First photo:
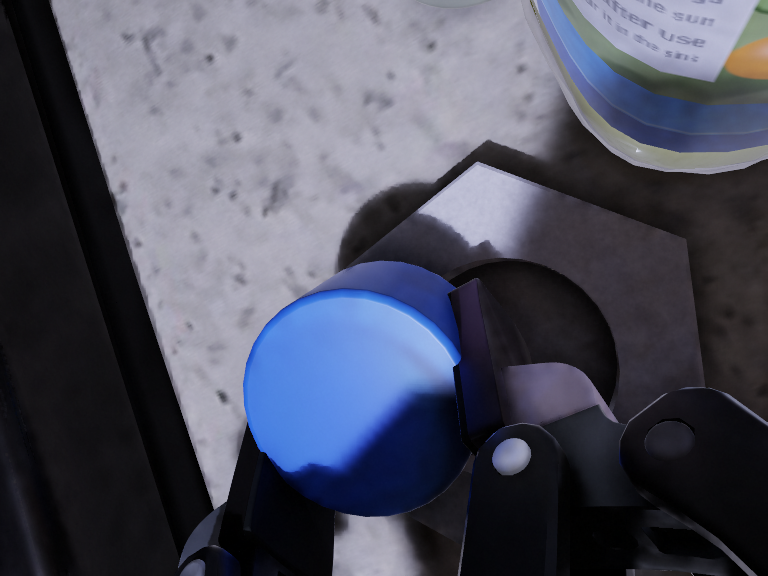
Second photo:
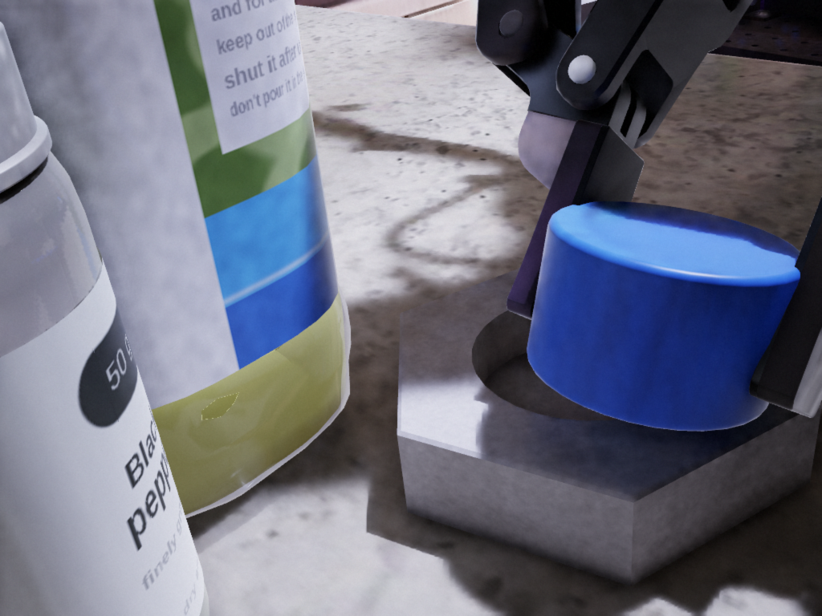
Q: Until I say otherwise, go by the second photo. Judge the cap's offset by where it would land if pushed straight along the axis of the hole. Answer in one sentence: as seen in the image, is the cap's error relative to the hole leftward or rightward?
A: Its error is rightward.
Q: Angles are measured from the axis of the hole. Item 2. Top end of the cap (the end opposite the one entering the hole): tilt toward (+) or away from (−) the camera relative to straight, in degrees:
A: -11°
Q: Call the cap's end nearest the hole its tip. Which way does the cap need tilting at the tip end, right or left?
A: Right
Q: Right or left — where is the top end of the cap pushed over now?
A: It is pushed over to the right.
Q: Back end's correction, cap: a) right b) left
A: b
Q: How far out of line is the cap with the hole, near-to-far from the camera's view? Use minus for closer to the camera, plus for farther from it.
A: -19.1 mm
